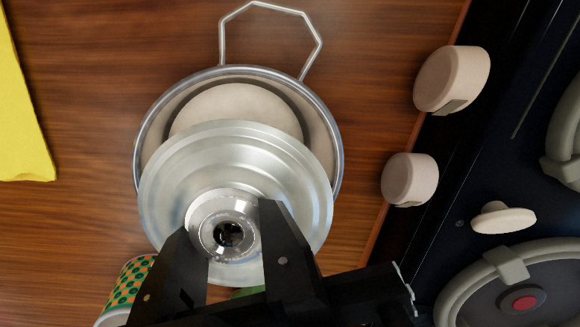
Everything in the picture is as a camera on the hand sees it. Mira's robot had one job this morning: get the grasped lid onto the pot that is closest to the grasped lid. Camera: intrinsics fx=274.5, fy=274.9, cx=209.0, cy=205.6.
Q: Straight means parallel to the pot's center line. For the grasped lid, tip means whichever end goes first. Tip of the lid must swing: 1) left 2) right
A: 1
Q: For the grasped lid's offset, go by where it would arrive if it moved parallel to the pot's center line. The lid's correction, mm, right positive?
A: 1.4 mm
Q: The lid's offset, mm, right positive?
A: -1.4 mm
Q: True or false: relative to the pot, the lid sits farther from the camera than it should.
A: True
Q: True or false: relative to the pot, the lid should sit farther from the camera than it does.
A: False
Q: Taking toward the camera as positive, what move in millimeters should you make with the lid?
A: 14.7 mm
